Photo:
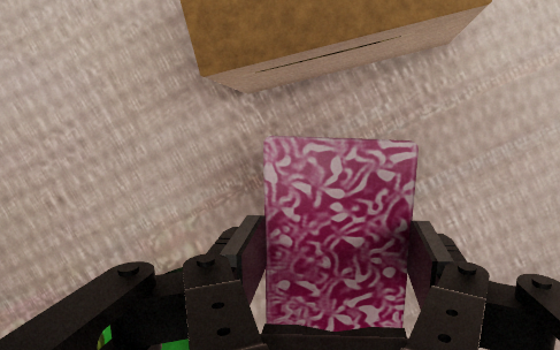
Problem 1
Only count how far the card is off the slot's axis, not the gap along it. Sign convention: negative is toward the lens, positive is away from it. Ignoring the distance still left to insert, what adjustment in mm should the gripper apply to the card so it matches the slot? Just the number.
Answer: 13
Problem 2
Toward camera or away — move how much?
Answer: 13 mm away from the camera.
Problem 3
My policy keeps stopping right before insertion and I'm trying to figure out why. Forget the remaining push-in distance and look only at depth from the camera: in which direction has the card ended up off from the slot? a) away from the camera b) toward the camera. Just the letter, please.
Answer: b
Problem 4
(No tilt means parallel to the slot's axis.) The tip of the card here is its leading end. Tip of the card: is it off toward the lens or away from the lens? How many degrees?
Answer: Toward the lens, 10°
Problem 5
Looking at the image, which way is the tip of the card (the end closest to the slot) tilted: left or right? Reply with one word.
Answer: right
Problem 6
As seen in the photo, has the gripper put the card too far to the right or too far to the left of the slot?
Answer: It has put it too far to the left.
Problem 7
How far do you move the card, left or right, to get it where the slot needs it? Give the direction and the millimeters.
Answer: 2 mm right
